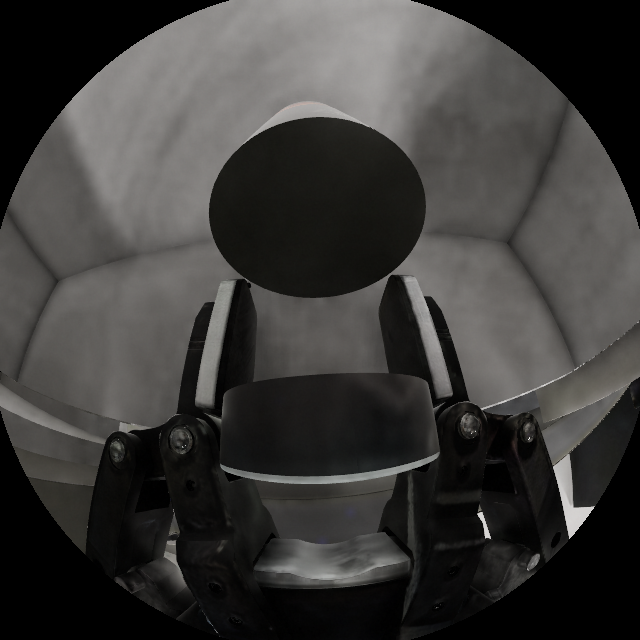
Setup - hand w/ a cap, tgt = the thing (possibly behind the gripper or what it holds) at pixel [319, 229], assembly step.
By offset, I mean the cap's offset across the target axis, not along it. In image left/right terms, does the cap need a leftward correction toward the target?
No
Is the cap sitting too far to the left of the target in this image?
Yes
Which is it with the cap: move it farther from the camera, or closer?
Move it closer to the camera, 22.1 mm.
